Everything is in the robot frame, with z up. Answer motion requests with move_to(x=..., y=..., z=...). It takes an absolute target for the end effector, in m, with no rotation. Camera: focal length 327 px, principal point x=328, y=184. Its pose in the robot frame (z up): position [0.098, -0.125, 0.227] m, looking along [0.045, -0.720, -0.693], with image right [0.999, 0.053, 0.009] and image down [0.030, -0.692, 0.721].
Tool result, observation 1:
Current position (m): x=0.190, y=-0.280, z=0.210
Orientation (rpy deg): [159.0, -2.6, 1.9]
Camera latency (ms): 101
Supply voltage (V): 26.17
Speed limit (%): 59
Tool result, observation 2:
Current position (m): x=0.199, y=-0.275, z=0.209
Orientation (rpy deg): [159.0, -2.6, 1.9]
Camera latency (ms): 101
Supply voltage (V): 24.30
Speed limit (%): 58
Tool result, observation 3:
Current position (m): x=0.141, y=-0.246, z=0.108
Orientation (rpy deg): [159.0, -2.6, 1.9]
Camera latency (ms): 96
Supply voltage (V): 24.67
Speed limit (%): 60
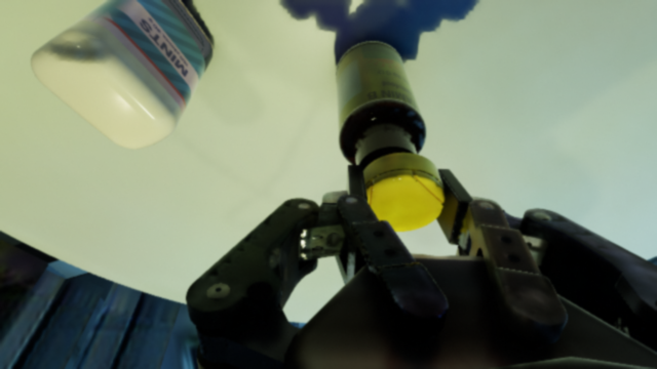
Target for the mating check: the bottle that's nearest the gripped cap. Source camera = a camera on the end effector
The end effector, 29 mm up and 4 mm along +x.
move_to(x=0.145, y=-0.246, z=0.137)
